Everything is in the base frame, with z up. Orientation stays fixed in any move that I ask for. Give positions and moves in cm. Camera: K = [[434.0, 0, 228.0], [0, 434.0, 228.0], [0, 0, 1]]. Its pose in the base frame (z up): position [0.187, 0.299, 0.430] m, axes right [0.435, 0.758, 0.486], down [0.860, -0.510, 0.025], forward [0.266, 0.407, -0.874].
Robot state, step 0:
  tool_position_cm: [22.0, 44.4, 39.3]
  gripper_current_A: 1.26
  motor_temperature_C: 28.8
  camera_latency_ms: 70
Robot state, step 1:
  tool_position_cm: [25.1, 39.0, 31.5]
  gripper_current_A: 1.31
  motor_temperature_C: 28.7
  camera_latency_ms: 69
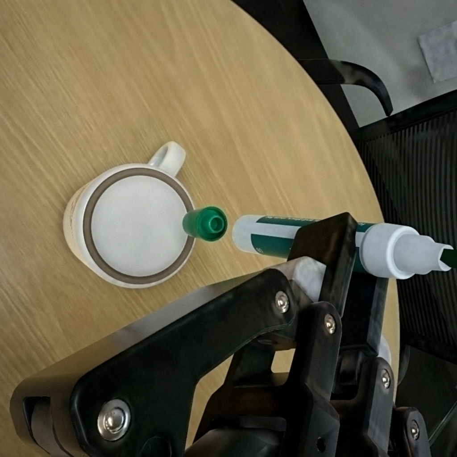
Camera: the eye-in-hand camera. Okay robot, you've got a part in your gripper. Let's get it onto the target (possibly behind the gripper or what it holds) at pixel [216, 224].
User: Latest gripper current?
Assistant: 1.31 A
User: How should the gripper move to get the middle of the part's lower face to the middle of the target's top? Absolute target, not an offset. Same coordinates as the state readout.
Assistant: [24.4, 38.7, 29.4]
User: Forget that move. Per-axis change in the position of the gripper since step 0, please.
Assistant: [3.1, -5.4, -7.8]
